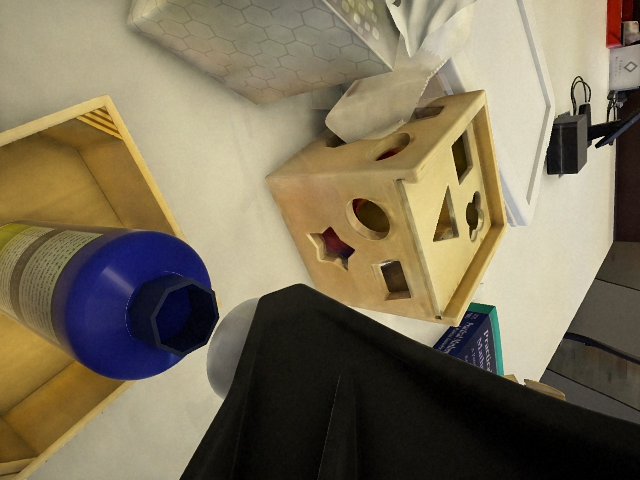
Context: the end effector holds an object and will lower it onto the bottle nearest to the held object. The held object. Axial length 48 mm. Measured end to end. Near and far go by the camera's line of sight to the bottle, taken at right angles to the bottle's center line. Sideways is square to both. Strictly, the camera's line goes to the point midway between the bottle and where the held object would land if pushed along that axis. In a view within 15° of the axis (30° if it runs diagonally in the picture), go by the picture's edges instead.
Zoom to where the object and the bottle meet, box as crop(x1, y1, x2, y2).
crop(60, 250, 280, 470)
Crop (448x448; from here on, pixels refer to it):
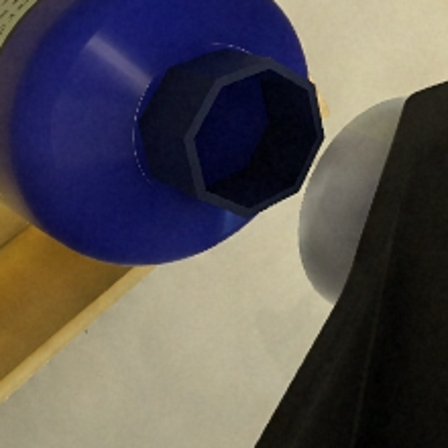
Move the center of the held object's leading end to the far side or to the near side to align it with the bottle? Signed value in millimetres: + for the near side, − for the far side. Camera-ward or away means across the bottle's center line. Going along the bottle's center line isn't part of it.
5.8
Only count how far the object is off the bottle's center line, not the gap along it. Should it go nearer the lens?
Yes
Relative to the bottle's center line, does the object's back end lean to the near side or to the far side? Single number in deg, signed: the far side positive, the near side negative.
-1
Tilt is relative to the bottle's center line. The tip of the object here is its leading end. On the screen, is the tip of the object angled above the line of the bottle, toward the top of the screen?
Yes
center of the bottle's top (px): (259, 138)
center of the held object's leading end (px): (391, 202)
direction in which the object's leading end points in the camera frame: [-0.72, -0.11, 0.68]
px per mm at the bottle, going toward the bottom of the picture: 7.0
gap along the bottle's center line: 25.3 mm
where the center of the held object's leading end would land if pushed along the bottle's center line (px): (283, 165)
